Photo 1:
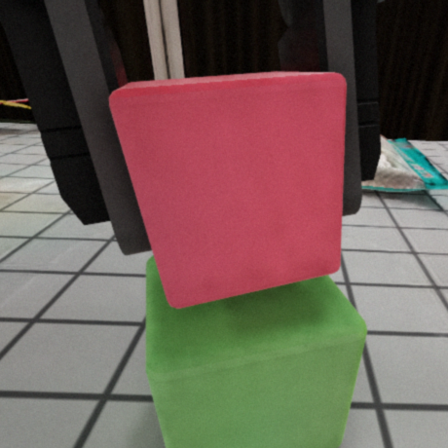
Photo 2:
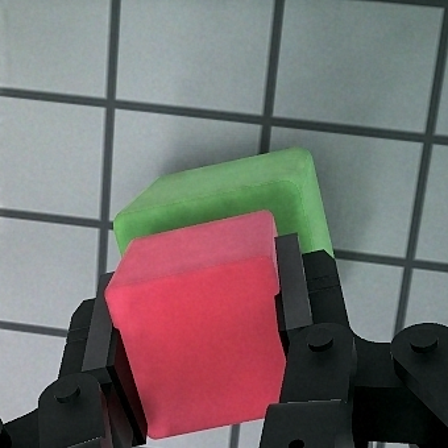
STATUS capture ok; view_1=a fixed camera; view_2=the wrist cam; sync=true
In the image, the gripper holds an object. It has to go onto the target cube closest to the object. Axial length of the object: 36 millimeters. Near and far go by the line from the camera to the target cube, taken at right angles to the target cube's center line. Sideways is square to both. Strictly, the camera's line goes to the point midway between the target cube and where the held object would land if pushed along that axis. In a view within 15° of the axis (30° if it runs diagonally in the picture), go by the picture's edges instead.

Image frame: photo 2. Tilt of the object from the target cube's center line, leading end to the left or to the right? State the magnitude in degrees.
6 degrees left

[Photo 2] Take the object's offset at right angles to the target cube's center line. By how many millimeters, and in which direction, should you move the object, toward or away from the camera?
2.5 mm away from the camera

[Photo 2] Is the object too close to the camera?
Yes.

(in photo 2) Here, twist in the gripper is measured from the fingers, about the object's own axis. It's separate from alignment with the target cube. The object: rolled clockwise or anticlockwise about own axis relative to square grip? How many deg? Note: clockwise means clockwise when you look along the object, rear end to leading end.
0 degrees

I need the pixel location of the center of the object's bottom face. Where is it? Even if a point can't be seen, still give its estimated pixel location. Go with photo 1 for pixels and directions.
(242, 253)

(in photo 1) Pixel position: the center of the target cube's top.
(244, 282)

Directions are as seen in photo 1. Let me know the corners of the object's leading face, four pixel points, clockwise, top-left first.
(164, 237), (288, 215), (342, 274), (170, 314)

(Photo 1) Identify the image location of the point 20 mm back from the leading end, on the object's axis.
(230, 168)

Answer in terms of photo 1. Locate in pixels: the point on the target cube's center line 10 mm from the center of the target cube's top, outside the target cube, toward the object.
(243, 248)

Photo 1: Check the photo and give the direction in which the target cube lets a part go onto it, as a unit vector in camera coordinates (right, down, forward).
[-0.04, 0.83, 0.55]

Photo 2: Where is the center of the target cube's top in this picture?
(222, 288)

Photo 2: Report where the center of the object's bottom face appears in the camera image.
(217, 291)

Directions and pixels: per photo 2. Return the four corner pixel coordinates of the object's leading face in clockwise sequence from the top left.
(128, 238), (271, 206), (303, 343), (166, 371)

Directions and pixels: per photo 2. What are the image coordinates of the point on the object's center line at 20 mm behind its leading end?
(212, 322)

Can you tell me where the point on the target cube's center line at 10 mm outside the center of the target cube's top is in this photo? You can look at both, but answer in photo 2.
(216, 301)

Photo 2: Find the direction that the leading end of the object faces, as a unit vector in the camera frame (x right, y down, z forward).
[0.03, -0.32, 0.95]

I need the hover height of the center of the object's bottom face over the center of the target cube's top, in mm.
10.1

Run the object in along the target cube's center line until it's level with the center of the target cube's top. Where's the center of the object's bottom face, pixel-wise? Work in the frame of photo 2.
(223, 279)

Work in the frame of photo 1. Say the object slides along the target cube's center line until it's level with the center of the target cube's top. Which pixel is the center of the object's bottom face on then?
(243, 288)

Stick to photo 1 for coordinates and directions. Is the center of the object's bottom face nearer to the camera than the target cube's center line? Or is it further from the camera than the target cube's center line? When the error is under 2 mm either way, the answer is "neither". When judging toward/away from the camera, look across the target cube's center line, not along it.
nearer

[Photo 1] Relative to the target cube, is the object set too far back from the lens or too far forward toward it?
Too far forward toward the lens, 2.6 mm.
